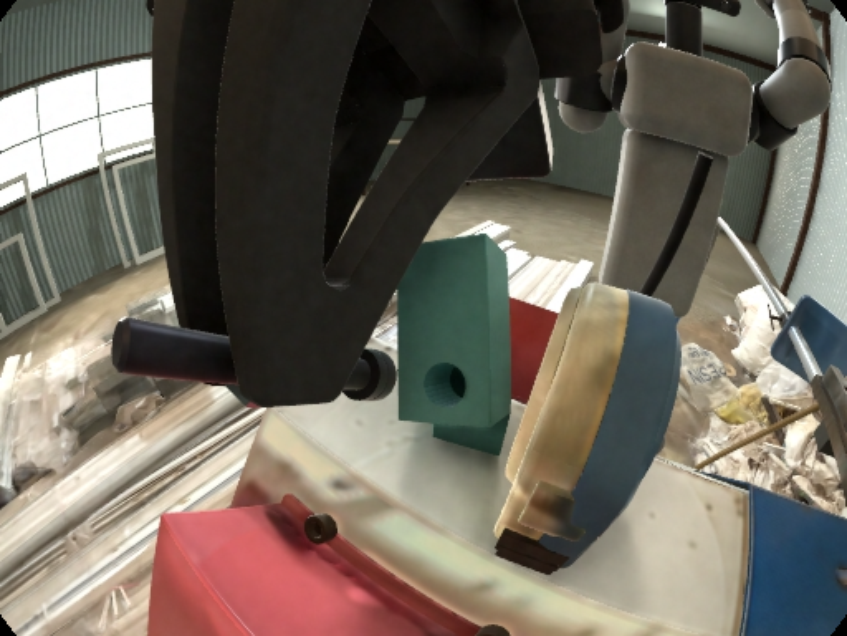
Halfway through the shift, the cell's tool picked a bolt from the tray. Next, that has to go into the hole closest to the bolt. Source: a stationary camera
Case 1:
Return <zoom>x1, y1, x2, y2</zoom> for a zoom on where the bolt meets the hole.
<zoom>330, 250, 530, 450</zoom>
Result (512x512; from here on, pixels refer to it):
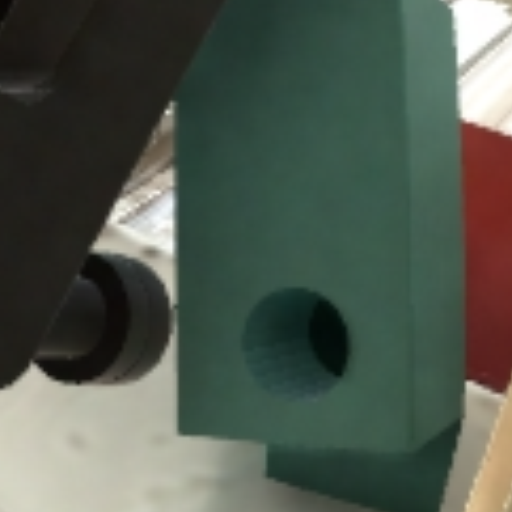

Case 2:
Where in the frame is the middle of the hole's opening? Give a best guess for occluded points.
(294, 345)

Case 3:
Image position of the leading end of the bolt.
(119, 320)

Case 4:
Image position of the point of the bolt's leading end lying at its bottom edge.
(125, 385)

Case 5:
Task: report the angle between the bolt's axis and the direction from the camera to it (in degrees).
33°

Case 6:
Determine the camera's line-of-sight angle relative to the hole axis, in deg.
24°

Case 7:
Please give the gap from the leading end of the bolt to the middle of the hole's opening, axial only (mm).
19 mm

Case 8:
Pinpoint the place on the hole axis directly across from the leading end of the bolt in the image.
(193, 366)

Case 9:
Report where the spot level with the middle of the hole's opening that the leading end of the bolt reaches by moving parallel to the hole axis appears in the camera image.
(230, 309)

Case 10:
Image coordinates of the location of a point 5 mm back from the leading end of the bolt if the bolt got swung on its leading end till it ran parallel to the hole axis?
(80, 323)

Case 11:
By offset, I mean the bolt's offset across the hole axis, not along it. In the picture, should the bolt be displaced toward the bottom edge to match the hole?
Yes

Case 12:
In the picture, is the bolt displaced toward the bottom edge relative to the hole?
No

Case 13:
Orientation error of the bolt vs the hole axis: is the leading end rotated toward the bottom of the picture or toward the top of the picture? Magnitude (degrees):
Down, 5°

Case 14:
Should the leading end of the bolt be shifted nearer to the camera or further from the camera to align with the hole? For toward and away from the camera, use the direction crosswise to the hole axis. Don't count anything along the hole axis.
Nearer

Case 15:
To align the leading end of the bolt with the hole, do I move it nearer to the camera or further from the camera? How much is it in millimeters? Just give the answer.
Nearer, 6 mm

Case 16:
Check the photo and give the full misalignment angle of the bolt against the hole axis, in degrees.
5°
